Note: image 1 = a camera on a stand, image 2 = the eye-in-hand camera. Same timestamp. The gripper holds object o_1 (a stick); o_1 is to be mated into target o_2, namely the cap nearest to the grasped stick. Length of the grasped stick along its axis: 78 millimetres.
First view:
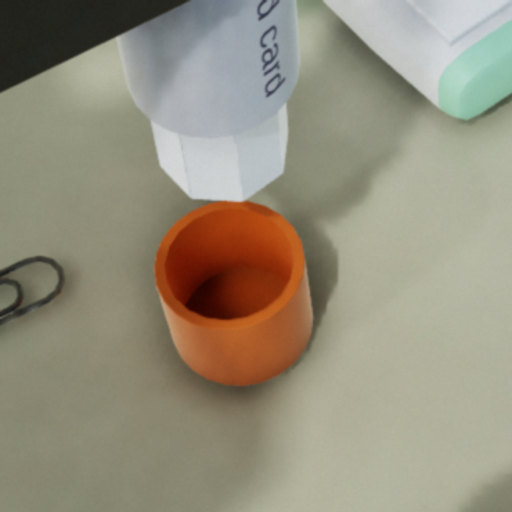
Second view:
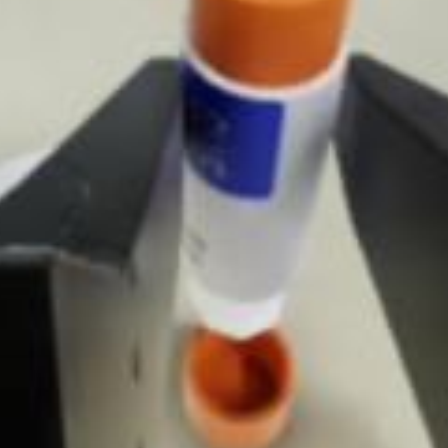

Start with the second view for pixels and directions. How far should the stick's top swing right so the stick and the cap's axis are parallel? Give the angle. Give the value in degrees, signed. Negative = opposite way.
-1
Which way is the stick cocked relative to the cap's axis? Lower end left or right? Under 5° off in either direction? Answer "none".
none
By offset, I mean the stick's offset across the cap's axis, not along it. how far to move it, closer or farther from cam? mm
closer, 2.5 mm
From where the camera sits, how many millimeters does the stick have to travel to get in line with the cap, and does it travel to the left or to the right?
1.5 mm, to the right
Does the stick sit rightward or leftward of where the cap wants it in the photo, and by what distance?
Leftward, 1.5 mm
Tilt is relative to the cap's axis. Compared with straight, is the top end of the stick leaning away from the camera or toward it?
Away
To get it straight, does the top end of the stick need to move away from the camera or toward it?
Toward
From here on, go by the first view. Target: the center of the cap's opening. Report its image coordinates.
(229, 263)
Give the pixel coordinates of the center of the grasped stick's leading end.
(224, 148)
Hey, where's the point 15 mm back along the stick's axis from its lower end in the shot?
(213, 75)
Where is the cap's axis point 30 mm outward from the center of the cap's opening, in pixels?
(201, 139)
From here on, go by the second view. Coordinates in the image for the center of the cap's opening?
(239, 364)
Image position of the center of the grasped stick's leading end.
(237, 292)
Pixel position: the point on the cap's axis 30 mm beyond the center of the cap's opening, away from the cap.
(246, 295)
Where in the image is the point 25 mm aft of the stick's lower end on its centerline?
(245, 214)
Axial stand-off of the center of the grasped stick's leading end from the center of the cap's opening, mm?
25.4 mm
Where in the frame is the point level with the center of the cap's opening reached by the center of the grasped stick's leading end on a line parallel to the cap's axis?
(232, 350)
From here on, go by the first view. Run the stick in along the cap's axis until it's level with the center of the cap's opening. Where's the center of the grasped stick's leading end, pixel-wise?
(245, 251)
